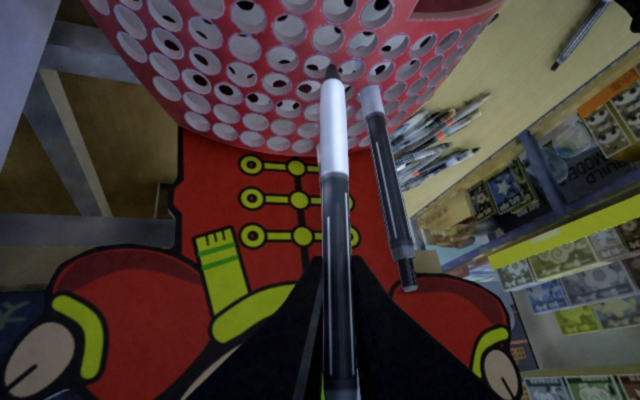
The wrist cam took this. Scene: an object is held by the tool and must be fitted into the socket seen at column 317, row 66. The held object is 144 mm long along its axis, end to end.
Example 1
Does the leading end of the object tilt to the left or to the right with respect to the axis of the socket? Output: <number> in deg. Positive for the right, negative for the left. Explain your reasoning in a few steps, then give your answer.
Leading end at [331, 66]
50 mm back along its center line: [334, 161]
If it were straight, that would be at [348, 158]
The difference has a component of 14.4 px to the left
At about 2.62 px/mm, that's 14.4 / 2.62 = 5.5 mm
Its back end leans asin(5.5 / 50) = 6° that way, so its leading end points to the right
Answer: 6
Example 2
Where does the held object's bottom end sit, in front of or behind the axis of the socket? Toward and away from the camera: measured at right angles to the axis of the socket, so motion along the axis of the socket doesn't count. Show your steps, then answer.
Leading end at [331, 66], socket at [317, 66]
Gap along the axis ≈ 2.9 mm
Pushed straight in, it lands at [331, 61]
Its miss has a component of 2.8 px toward the viewer
Scale that way ≈ 1.76 px/mm
Offset = 2.8 / 1.76 = 1.6 mm
Answer: In front
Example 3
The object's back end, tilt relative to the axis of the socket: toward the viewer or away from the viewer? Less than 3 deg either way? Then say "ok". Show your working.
If it were straight, the object would be seen about 42° from end-on
It's seen about 43° from end-on
Its back end leans 43 - 42 = 1° away from the viewer, so its leading end points toward the viewer
Answer: ok
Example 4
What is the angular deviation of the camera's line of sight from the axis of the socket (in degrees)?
42
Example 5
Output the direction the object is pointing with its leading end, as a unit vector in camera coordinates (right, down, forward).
[0.00, -0.90, 0.43]
